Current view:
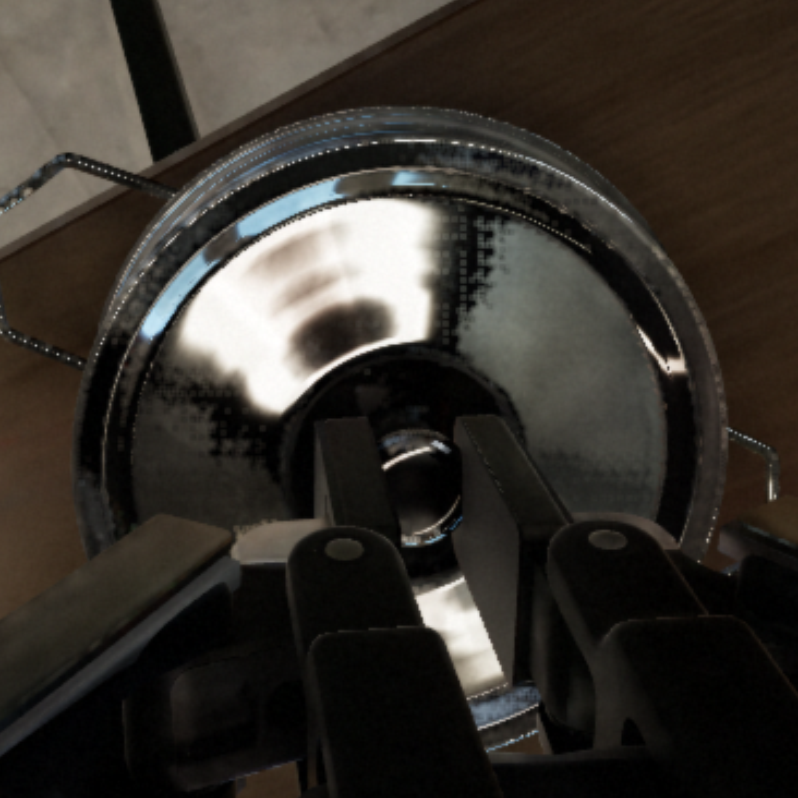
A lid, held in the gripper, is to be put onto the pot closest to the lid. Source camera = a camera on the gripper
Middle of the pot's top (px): (391, 410)
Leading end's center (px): (401, 464)
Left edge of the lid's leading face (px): (76, 508)
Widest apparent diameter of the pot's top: 614 px
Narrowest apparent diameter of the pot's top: 552 px
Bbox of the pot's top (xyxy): [89, 105, 701, 662]
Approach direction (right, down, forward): [0.04, -0.38, 0.93]
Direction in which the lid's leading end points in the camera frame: [-0.05, -0.22, 0.97]
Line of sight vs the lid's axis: 20 degrees
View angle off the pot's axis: 25 degrees
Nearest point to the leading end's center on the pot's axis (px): (396, 458)
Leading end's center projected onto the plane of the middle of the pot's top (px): (396, 416)
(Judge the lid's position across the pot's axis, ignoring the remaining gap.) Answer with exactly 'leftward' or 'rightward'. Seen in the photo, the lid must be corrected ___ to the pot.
leftward
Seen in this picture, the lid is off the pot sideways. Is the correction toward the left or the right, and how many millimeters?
Toward the left, 0.6 mm
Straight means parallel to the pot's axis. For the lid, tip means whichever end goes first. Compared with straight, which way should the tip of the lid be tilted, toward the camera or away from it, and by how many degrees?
Toward the camera, 9°
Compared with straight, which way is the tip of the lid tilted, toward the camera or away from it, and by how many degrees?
Away from the camera, 9°
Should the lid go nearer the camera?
Yes
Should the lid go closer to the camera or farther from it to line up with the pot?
Closer
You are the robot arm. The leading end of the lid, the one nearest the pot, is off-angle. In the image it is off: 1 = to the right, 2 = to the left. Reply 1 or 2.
2
